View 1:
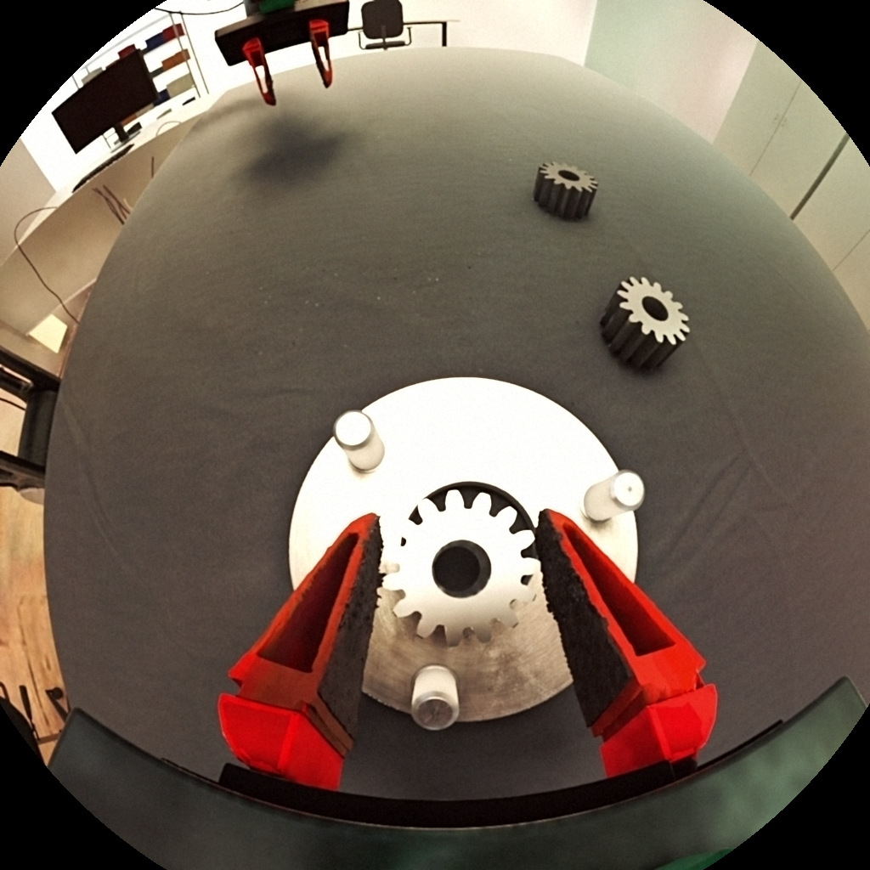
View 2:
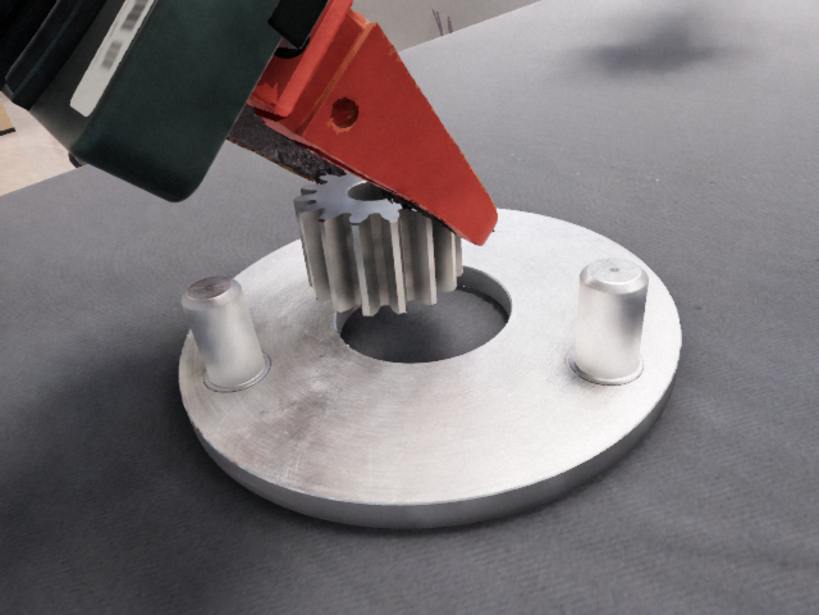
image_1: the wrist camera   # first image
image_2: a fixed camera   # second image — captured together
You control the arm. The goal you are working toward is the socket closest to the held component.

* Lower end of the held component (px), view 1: (456, 568)
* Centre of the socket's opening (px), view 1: (470, 548)
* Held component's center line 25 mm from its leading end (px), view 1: (461, 568)
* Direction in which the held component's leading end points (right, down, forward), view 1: [0.01, 0.37, 0.93]
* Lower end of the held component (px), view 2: (386, 275)
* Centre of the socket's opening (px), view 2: (422, 307)
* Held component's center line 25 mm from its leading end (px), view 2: (376, 190)
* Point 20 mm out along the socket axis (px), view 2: (415, 245)
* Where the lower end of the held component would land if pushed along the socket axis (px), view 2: (391, 309)
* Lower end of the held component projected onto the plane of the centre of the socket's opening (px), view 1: (455, 567)
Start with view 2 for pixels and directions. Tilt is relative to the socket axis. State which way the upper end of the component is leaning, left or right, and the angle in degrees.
Right, 2 degrees
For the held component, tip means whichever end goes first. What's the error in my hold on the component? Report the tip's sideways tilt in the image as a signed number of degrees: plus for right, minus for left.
-2°
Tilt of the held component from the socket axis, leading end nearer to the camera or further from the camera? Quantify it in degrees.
Nearer, 1°
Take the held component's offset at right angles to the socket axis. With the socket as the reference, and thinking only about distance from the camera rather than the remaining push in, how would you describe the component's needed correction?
Closer to the camera
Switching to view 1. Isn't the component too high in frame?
No
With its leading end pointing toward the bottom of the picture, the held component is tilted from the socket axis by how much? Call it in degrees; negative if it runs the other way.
2
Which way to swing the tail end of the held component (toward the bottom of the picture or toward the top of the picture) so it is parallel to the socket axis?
Down
